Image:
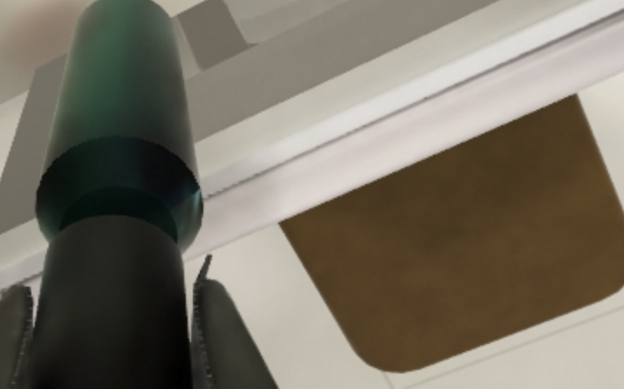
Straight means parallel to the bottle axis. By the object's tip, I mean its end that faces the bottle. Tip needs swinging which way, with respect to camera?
Away from the camera.
